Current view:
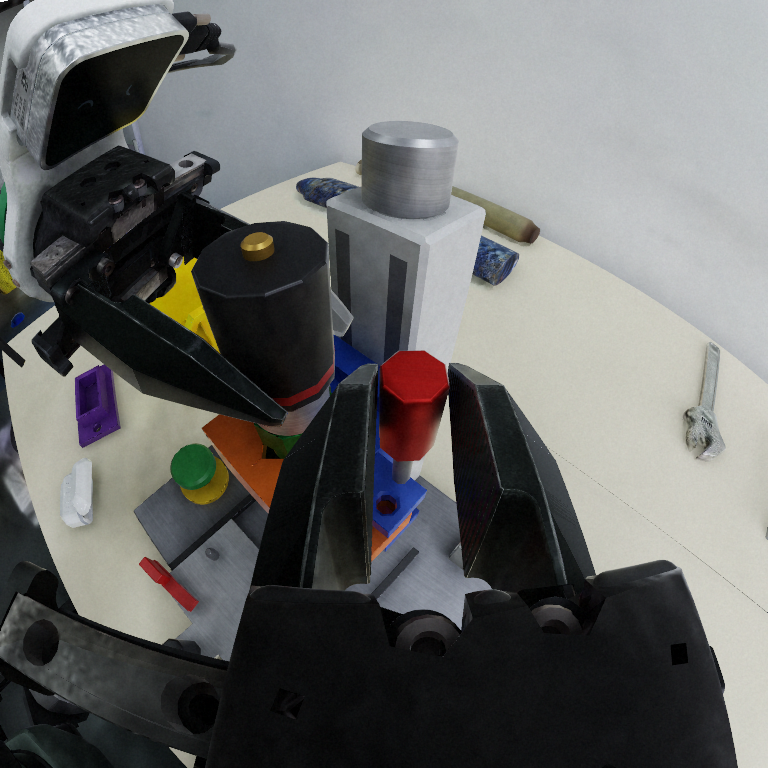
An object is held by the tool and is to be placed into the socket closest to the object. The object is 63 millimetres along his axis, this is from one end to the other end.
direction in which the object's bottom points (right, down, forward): [-0.01, 0.59, 0.81]

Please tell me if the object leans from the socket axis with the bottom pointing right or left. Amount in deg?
right, 1 degree

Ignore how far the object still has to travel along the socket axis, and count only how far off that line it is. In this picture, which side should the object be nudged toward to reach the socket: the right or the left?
It should be nudged toward the left.
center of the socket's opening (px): (386, 503)

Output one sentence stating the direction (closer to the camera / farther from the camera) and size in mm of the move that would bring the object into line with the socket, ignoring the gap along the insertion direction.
Move it 8 mm closer to the camera.
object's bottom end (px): (399, 480)
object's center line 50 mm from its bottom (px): (410, 406)
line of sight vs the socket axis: 21 degrees
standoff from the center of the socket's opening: 5 mm
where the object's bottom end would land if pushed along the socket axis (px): (399, 485)

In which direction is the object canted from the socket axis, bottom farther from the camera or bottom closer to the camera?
farther
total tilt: 3 degrees
